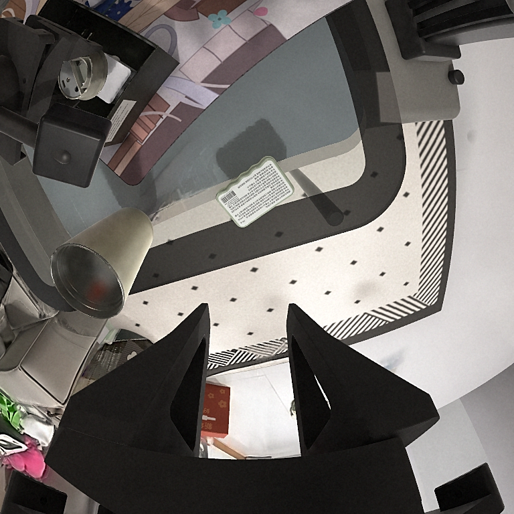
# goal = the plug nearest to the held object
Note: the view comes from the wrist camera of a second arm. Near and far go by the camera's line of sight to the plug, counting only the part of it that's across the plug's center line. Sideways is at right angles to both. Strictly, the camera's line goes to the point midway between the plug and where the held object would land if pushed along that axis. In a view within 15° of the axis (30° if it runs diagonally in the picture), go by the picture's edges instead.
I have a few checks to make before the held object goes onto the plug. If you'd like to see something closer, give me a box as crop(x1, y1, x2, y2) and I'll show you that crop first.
crop(50, 50, 160, 160)
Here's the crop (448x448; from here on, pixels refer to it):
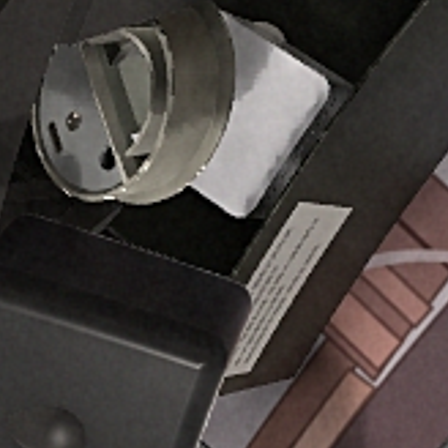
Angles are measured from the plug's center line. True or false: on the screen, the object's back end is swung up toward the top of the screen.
False
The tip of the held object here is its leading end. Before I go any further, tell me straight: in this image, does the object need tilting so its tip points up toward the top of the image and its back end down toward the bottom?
No
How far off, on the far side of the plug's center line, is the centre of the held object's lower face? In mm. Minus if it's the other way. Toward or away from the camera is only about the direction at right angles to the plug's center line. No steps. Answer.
2
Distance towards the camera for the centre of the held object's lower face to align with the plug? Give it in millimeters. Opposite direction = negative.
2
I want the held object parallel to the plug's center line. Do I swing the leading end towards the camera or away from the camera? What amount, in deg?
Away, 5°
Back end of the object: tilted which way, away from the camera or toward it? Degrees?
Away from the camera, 5°
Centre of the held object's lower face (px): (151, 92)
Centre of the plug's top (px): (223, 110)
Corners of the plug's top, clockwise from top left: (206, 1), (339, 84), (244, 226), (120, 139)
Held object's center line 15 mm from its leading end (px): (108, 98)
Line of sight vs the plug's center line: 33°
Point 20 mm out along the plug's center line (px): (183, 101)
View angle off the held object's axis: 44°
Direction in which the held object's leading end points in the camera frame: [0.14, -0.63, 0.77]
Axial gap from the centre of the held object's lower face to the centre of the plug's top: 33 mm
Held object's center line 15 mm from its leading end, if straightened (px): (116, 85)
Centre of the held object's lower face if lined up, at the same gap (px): (156, 96)
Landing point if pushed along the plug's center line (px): (217, 106)
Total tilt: 13°
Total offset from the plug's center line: 2 mm
